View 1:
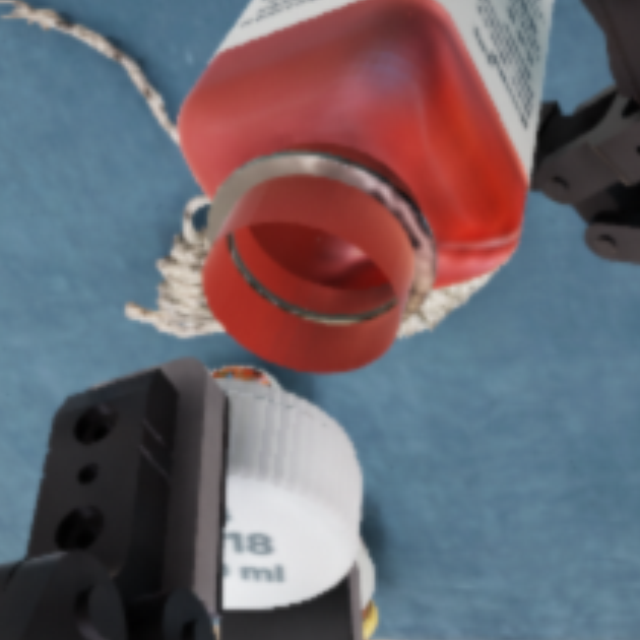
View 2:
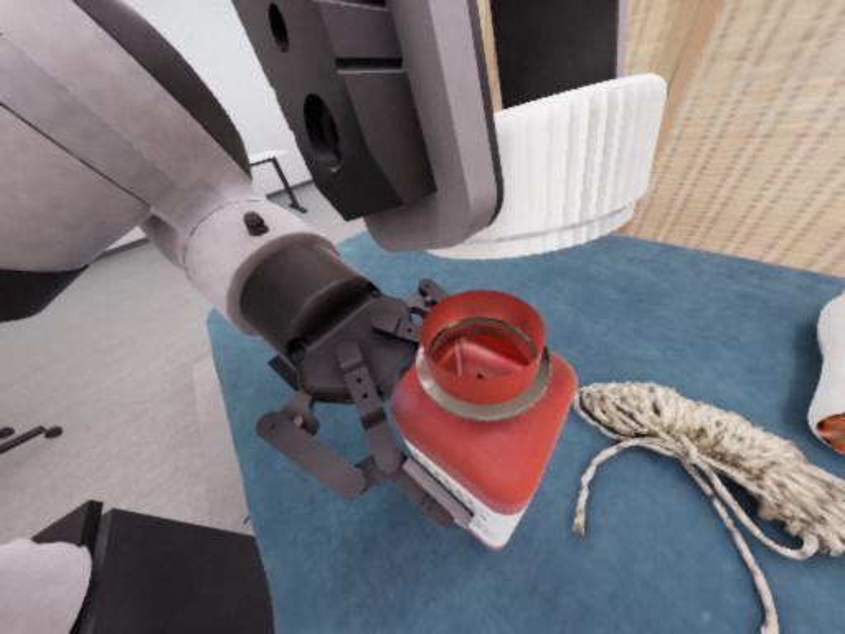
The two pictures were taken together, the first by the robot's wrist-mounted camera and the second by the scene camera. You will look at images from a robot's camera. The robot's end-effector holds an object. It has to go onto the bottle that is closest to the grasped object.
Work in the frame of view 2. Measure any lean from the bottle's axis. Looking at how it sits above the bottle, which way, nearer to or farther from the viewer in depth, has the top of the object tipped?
Away from the viewer
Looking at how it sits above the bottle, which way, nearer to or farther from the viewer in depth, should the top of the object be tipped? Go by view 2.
Toward the viewer
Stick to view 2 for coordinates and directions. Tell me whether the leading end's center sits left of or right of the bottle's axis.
Right
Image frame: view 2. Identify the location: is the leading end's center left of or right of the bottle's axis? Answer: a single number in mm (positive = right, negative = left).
6.9
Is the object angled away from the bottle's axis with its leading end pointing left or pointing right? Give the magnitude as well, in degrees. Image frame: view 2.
6° right
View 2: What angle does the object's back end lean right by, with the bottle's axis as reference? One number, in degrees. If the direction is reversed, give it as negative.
-6
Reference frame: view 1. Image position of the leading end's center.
(230, 456)
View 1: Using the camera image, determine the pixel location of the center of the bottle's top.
(318, 253)
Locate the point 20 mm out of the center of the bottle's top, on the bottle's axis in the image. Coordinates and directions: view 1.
(287, 330)
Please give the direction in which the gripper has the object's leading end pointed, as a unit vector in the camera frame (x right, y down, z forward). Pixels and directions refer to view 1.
[0.08, -0.57, 0.82]
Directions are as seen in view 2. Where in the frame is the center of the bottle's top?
(479, 354)
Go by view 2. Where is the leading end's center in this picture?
(511, 223)
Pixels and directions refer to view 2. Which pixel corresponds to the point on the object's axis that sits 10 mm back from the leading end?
(509, 169)
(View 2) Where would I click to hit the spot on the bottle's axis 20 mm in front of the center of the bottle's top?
(478, 308)
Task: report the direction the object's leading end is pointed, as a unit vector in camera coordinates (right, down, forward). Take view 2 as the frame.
[0.23, 0.83, 0.51]
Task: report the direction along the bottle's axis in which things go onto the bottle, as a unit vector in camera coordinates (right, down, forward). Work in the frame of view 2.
[0.17, 0.72, 0.67]
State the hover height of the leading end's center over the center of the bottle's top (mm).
42.6
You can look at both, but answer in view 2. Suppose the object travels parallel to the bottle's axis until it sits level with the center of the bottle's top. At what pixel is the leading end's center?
(501, 352)
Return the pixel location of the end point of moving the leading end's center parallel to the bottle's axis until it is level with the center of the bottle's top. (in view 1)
(304, 277)
